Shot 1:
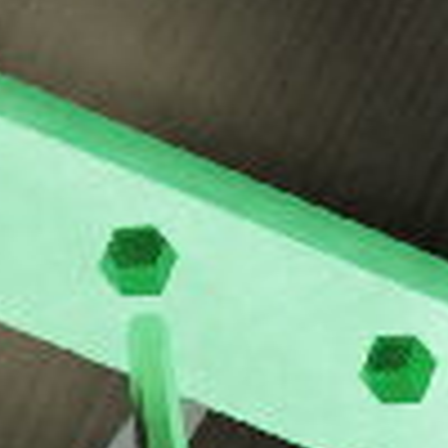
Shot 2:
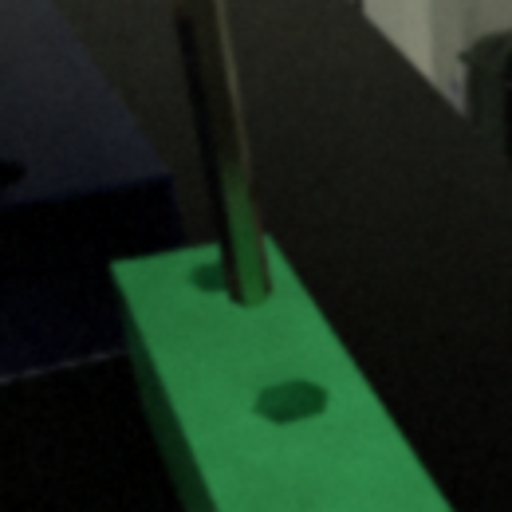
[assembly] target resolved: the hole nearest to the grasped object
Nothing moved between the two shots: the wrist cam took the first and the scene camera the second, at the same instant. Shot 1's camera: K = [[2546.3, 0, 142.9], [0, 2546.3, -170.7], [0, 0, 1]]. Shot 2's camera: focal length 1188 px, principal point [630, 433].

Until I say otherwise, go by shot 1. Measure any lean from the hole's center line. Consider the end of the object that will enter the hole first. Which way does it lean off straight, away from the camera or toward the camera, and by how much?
Away from the camera, 2°

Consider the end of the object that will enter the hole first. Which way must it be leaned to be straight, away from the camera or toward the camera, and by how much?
Toward the camera, 2°

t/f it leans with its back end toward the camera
true

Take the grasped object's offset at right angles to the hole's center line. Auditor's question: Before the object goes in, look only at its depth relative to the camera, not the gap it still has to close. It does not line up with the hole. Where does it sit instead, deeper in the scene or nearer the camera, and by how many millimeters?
Deeper in the scene, 3 mm

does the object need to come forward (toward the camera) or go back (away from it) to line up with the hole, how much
forward, 3 mm
